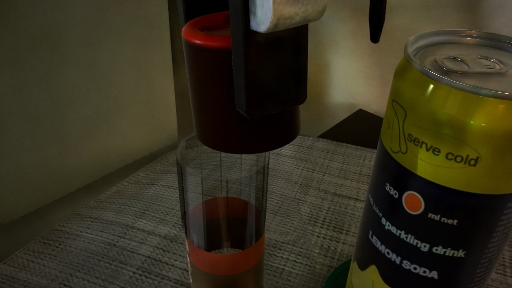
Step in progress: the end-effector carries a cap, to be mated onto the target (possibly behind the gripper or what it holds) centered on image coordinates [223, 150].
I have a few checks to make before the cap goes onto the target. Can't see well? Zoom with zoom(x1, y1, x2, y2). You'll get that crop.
zoom(150, 70, 360, 280)
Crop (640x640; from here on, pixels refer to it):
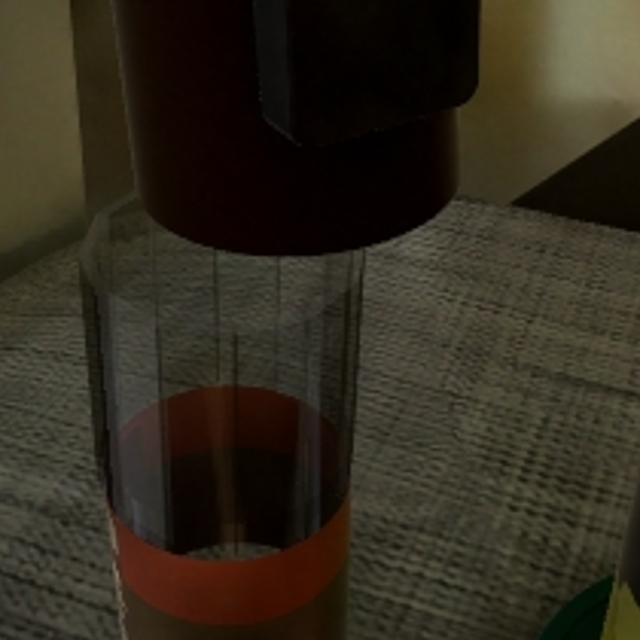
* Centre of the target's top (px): (224, 246)
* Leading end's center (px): (298, 174)
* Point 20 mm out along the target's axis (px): (222, 93)
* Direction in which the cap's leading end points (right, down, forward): [0.03, 0.86, 0.50]
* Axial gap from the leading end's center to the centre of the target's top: 4.0 mm
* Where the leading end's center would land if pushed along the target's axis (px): (298, 202)

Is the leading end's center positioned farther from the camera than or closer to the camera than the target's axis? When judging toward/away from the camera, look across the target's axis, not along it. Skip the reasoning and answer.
Farther

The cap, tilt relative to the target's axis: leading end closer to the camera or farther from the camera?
Closer

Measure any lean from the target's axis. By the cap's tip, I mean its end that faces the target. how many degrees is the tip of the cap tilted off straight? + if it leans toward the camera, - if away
+4°

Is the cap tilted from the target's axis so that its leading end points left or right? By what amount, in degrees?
Right, 3 degrees

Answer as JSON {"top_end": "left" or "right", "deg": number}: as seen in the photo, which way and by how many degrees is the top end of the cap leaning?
{"top_end": "left", "deg": 3}
